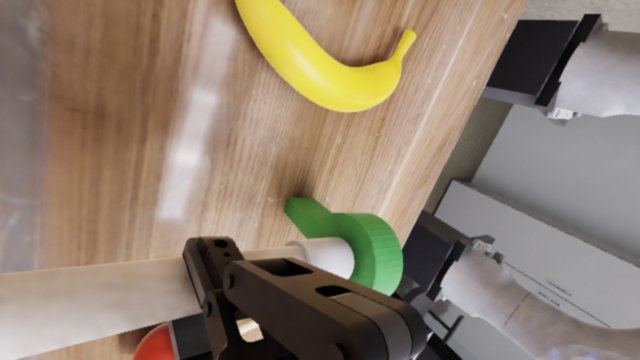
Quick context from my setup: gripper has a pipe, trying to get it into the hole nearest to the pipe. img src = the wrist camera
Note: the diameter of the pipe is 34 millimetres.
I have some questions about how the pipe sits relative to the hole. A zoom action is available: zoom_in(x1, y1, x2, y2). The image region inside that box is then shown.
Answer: zoom_in(280, 220, 380, 320)
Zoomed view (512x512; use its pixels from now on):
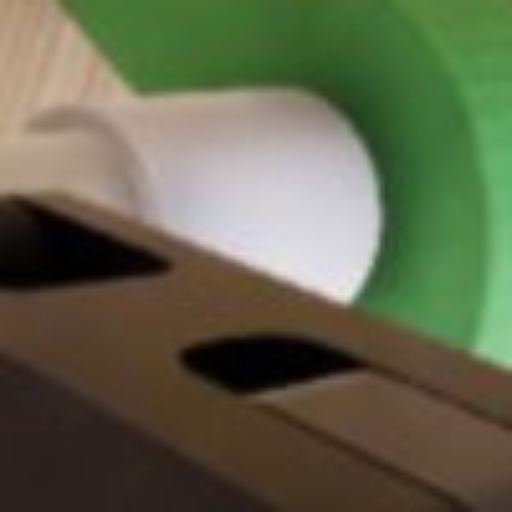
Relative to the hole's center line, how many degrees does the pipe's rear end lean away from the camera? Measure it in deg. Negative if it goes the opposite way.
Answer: -6
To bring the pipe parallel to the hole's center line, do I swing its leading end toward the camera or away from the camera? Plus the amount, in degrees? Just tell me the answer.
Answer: 6° toward
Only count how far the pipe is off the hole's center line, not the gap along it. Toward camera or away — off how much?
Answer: 4.6 mm toward the camera.
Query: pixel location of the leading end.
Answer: (289, 202)
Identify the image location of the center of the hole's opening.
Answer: (296, 204)
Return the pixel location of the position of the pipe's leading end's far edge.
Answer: (209, 215)
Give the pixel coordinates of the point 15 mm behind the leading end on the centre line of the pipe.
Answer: (222, 214)
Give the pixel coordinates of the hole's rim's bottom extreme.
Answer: (316, 322)
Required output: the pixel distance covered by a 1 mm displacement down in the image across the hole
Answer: 6.7
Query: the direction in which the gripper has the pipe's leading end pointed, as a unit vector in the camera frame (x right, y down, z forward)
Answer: [0.68, 0.10, 0.72]
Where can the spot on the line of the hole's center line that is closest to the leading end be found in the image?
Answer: (269, 208)
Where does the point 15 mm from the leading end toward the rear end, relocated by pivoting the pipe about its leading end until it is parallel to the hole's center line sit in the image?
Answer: (215, 214)
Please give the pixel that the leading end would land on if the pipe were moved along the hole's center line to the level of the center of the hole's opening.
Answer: (317, 198)
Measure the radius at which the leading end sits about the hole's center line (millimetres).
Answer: 4.6
